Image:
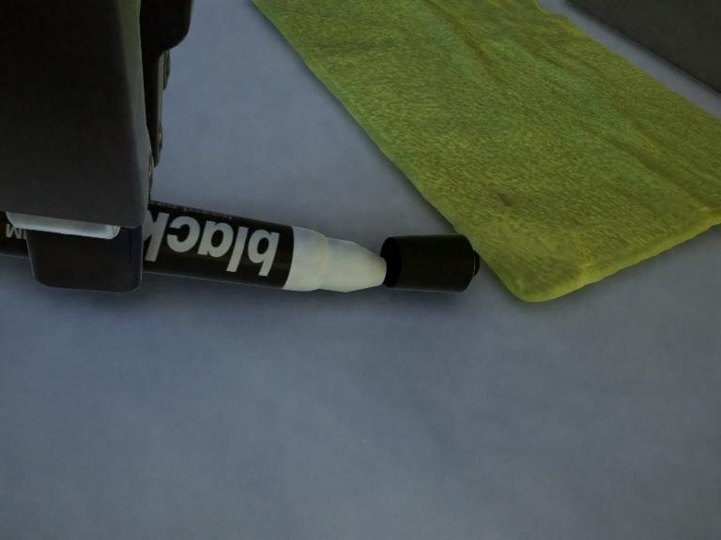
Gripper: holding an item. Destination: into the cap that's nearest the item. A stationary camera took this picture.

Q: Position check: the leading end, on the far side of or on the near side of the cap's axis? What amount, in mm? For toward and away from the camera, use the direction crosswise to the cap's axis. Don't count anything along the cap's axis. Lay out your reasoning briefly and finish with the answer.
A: Leading end at (380, 271), cap at (390, 262)
Gap along the axis ≈ 2.3 mm
Pushed straight in, it lands at (387, 271)
Its miss has a component of 3.1 px to the far side
Scale that way ≈ 1.47 px/mm
Offset = 3.1 / 1.47 = 2.1 mm
Answer: 2.1 mm to the far side
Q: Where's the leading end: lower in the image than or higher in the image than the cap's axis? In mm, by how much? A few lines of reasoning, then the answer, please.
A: Leading end at (380, 271), cap at (390, 262)
Gap along the axis ≈ 2.3 mm
Pushed straight in, it lands at (387, 271)
Its miss has a component of 9.5 px toward the bottom of the picture
Scale that way ≈ 3.44 px/mm
Offset = 9.5 / 3.44 = 2.8 mm
Answer: 2.8 mm lower
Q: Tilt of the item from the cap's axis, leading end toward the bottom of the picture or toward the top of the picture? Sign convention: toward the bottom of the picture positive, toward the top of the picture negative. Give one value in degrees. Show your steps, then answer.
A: Leading end at (380, 271)
50 mm back along its center line: (202, 244)
If it were straight, that would be at (200, 270)
The difference has a component of 26.3 px toward the top of the picture
At about 3.94 px/mm, that's 26.3 / 3.94 = 6.7 mm
Its back end leans asin(6.7 / 50) = 8° that way, so its leading end points toward the bottom of the picture
Answer: 8
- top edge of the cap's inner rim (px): (390, 236)
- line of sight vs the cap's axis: 65 deg
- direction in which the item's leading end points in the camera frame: [0.92, 0.14, 0.37]
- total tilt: 8 deg
